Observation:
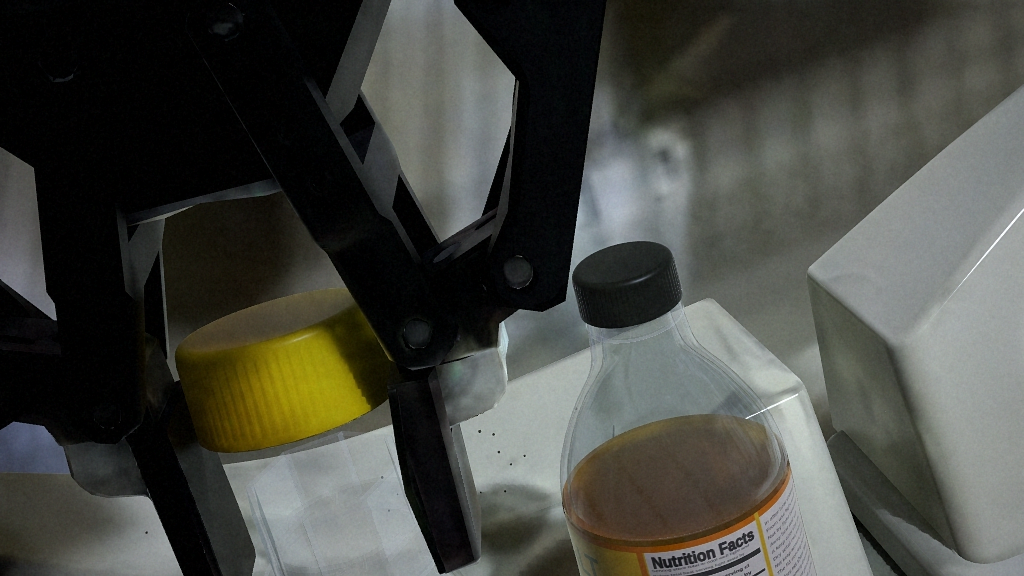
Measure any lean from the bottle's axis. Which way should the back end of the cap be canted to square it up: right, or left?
It should be canted left.
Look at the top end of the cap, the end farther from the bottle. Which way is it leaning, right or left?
Right
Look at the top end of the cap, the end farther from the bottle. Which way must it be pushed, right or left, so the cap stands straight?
Left
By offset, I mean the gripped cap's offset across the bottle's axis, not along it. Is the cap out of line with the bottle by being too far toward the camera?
Yes
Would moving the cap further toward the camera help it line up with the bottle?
No
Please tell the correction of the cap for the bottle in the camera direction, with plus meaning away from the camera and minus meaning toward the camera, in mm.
+4 mm
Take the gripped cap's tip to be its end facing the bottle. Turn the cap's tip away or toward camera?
away
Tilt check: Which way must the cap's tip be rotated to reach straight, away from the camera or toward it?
The tip must be rotated 10.2° away from the camera.
